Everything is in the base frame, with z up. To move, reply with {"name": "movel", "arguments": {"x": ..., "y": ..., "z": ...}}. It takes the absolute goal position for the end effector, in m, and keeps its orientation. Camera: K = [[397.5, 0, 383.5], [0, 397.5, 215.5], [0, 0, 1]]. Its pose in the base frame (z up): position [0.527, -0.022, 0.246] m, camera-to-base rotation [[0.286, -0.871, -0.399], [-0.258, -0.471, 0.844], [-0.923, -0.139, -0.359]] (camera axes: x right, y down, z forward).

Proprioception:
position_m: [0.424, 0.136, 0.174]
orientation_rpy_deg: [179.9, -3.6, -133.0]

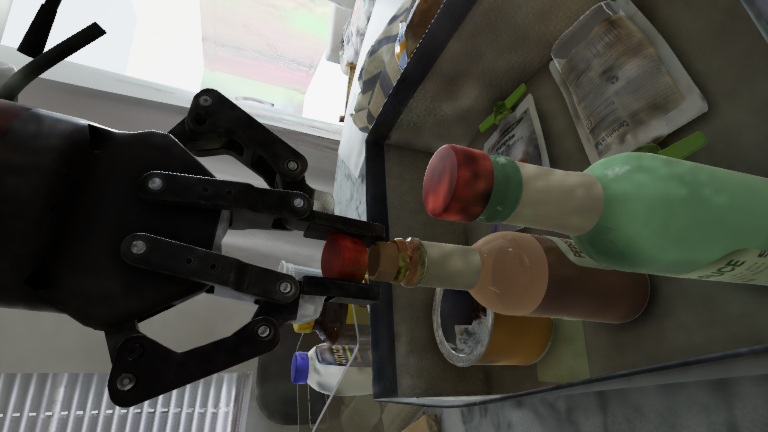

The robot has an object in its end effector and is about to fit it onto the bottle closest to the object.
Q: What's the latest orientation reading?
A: [179.9, -3.6, -133.0]
